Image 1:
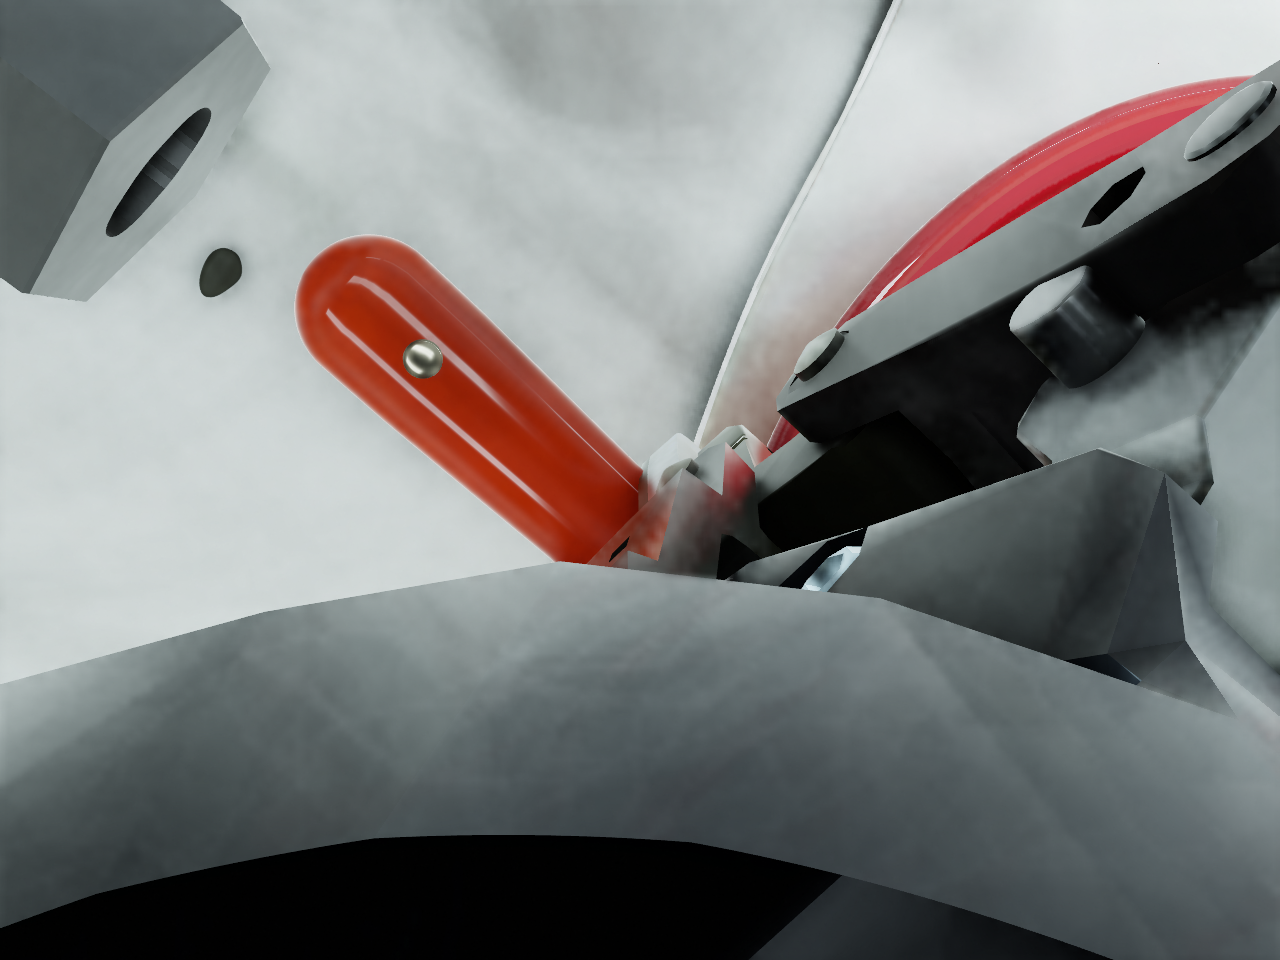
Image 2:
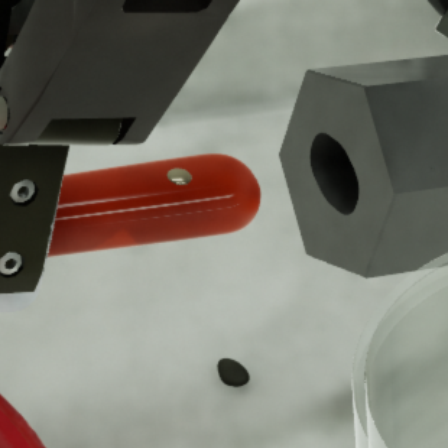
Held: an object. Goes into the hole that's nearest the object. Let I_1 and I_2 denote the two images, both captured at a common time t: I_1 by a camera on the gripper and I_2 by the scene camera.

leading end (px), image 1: (313, 258)
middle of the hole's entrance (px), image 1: (159, 172)
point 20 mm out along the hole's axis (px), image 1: (303, 284)
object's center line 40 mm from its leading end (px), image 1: (563, 483)
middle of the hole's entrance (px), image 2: (334, 173)
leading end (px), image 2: (256, 187)
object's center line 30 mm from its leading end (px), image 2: (106, 209)
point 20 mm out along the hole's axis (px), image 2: (244, 185)
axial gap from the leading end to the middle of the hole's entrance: 19.4 mm
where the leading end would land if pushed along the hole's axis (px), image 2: (344, 176)
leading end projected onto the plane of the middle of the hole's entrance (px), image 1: (172, 148)

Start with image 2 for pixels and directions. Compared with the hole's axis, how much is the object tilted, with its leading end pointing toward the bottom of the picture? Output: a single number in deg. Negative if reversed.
-1

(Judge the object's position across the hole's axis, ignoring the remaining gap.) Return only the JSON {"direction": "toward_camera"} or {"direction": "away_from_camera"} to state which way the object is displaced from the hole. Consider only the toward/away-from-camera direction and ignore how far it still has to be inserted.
{"direction": "toward_camera"}

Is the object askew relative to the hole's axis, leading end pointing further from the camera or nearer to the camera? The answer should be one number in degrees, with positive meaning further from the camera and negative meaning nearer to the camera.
-7

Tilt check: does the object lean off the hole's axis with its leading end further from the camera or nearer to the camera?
nearer

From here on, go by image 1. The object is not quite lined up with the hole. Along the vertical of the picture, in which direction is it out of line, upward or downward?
Upward
